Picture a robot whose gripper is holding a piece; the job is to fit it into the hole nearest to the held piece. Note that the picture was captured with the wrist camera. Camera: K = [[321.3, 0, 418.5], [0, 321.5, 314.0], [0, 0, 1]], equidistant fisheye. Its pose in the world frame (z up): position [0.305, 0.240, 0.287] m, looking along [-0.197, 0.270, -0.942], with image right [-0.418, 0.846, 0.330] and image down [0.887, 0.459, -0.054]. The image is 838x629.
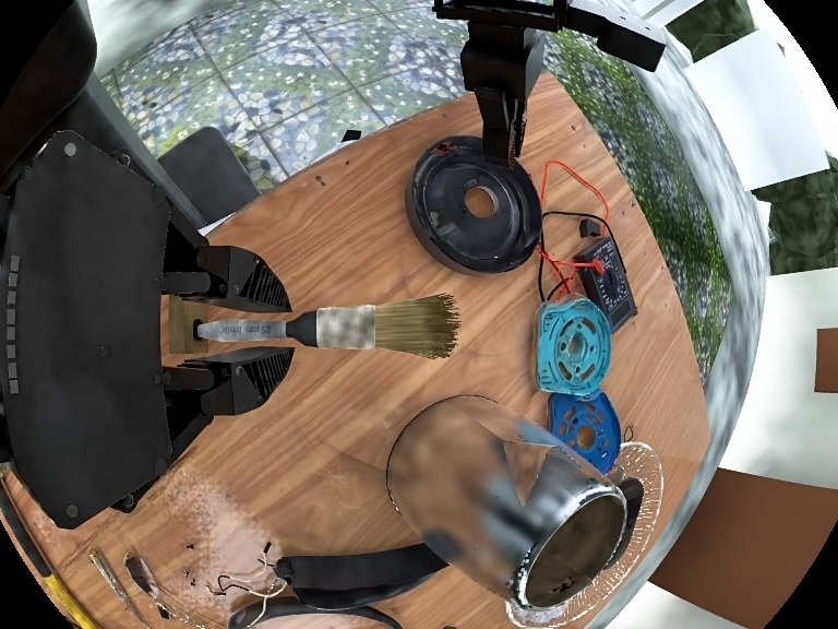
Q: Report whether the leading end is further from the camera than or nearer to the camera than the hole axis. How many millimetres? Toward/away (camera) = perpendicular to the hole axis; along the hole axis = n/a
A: 0 mm
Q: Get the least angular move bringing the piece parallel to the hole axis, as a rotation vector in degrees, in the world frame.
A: [-5, -3, 0]
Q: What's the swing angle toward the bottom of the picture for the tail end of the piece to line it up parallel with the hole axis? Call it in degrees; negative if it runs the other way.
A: -0.4
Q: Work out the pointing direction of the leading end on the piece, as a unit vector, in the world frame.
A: [0.37, -0.70, -0.61]
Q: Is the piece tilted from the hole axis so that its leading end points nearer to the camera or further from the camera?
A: further
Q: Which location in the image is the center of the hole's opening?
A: (198, 330)
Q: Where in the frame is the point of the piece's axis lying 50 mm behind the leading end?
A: (240, 330)
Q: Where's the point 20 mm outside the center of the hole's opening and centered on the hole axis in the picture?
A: (214, 329)
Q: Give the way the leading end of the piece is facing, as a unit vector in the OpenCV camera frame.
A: [-0.95, 0.04, 0.31]
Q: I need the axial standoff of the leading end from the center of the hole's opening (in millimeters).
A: 3 mm
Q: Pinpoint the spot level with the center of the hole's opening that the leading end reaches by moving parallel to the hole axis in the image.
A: (198, 331)
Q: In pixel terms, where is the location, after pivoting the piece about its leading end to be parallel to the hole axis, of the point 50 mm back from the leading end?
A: (246, 329)
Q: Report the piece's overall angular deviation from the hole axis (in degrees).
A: 6.3 degrees
